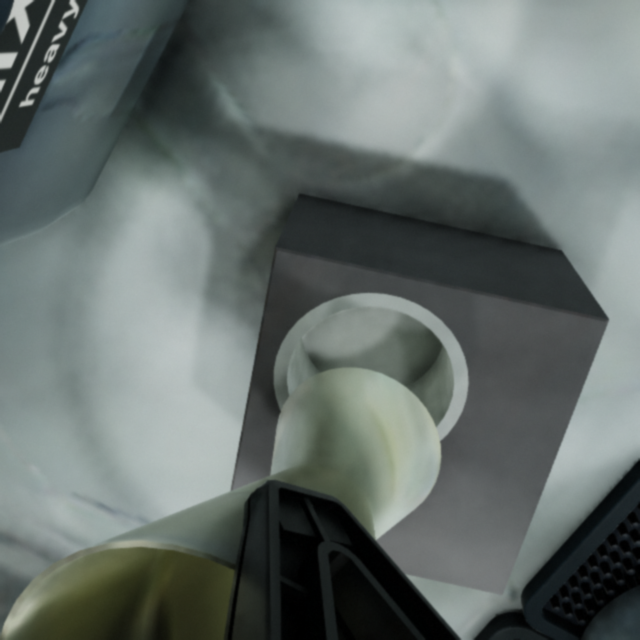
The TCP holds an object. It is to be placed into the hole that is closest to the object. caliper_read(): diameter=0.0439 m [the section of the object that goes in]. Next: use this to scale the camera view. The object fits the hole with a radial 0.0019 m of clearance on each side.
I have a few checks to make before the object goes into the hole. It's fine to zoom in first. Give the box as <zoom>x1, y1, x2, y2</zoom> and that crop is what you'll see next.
<zoom>220, 170, 590, 540</zoom>
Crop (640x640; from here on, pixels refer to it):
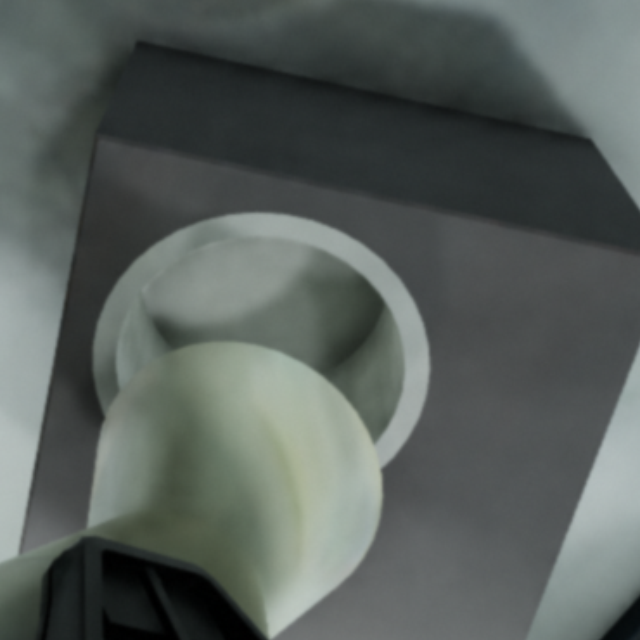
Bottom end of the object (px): (235, 480)
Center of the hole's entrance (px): (259, 369)
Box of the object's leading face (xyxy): [97, 341, 381, 612]
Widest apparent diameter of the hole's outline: 289 px
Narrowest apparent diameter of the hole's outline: 254 px
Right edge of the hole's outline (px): (404, 379)
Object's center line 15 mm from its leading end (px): (210, 524)
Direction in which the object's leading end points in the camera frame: [0.28, -0.26, 0.93]
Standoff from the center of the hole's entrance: 0.0254 m
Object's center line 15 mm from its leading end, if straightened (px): (231, 539)
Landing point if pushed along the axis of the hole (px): (241, 398)
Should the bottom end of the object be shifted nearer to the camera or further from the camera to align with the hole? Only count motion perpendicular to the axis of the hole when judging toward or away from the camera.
Nearer
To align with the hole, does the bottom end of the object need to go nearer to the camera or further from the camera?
Nearer
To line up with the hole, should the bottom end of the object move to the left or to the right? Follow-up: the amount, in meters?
0.0027 m right
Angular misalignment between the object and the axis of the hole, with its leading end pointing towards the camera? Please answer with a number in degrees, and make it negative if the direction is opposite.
-7
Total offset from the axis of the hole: 0.0062 m
